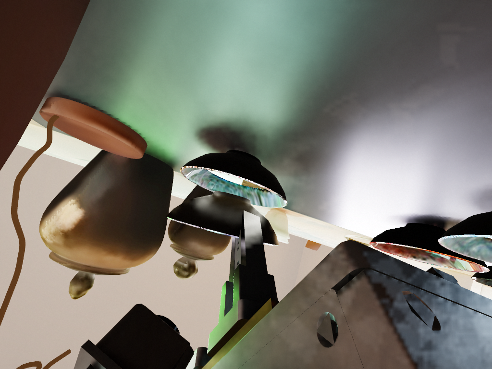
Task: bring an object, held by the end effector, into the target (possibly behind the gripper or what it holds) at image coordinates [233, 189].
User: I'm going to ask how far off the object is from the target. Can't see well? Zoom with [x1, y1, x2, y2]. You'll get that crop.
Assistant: [160, 100, 330, 270]
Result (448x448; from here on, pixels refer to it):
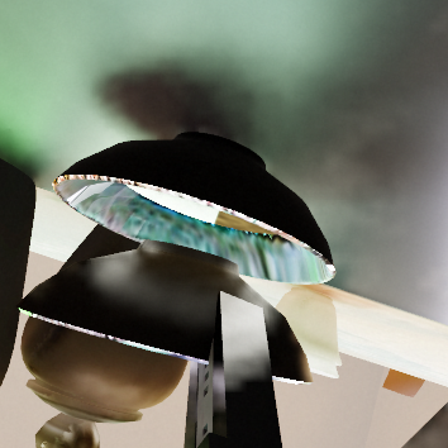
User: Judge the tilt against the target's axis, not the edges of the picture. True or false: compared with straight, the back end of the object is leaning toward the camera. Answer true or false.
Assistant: false
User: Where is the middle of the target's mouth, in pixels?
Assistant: [193, 237]
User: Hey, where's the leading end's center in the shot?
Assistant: [190, 253]
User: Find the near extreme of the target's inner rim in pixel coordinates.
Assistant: [203, 204]
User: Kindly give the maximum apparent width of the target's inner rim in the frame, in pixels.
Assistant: 282
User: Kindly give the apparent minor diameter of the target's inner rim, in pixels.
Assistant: 55
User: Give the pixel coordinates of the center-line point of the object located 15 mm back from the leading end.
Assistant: [177, 303]
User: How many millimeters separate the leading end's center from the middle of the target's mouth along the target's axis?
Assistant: 4.8 mm
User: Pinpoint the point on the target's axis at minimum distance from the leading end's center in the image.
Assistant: [187, 252]
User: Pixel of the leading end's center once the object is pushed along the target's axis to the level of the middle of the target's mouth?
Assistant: [195, 238]
